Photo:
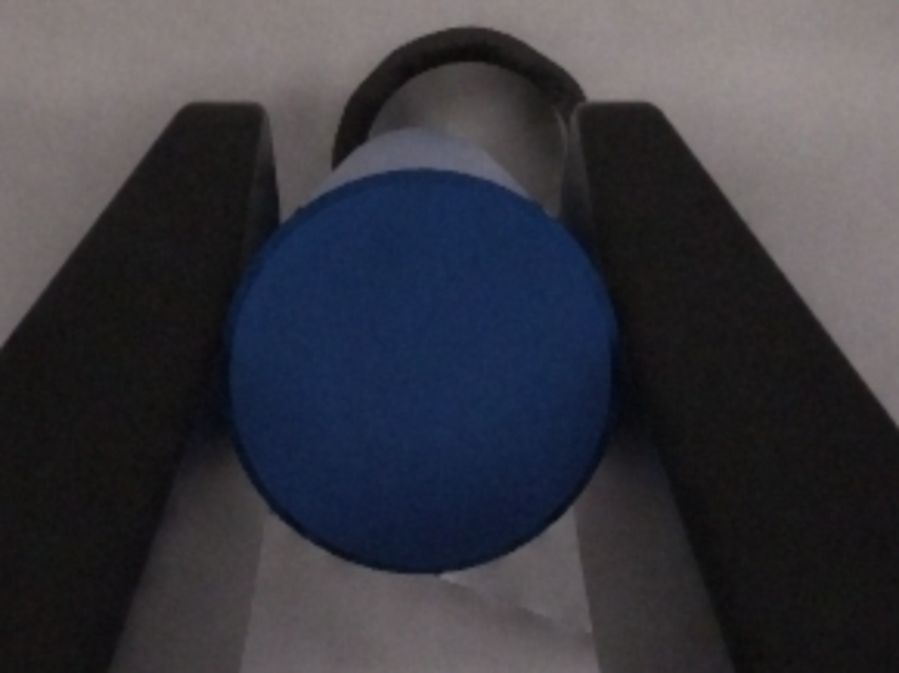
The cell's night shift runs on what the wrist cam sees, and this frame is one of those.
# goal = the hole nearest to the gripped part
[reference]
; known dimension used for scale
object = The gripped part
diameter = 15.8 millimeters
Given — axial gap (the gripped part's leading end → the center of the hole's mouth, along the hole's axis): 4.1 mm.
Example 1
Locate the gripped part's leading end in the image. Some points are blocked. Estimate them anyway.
(419, 229)

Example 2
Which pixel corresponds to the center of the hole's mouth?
(468, 167)

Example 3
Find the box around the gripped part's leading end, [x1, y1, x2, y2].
[316, 127, 521, 332]

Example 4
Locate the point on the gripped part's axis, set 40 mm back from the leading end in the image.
(420, 327)

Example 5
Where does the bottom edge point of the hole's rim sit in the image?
(468, 271)

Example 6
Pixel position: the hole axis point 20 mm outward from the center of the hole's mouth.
(481, 224)

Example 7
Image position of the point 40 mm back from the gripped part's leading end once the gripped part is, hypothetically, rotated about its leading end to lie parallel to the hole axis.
(421, 432)

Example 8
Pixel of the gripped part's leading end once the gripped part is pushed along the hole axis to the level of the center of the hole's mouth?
(419, 218)

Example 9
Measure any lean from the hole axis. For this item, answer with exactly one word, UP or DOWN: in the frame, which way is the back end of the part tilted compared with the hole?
UP

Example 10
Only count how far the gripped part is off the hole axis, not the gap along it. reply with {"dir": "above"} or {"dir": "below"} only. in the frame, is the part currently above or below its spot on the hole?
{"dir": "below"}

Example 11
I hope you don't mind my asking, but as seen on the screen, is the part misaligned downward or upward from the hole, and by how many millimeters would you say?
Downward, 4 mm
